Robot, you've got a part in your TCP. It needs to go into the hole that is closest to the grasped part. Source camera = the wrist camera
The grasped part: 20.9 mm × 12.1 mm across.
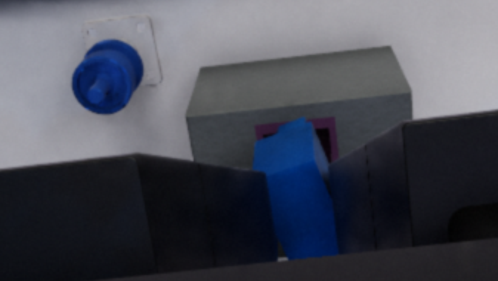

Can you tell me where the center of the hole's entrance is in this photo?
(301, 179)

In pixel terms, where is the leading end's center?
(301, 156)

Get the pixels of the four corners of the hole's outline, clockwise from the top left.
(262, 134), (329, 127), (338, 221), (275, 227)

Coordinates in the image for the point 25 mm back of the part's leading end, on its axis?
(303, 215)

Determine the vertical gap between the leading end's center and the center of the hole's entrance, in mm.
2.9 mm

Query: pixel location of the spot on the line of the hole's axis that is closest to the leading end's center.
(302, 185)

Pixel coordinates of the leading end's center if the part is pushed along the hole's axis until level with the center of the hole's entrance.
(300, 150)

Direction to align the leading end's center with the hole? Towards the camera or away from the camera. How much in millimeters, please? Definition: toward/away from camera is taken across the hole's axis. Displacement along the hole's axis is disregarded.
away, 6.9 mm

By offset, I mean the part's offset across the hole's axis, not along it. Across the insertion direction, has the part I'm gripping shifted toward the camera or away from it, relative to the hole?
It has shifted toward the camera.

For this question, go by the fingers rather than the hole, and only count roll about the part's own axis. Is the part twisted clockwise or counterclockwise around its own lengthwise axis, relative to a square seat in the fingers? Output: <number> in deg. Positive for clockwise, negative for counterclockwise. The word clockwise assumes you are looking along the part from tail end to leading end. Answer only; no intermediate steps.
-14

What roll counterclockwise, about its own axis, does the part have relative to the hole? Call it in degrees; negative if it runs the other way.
+15
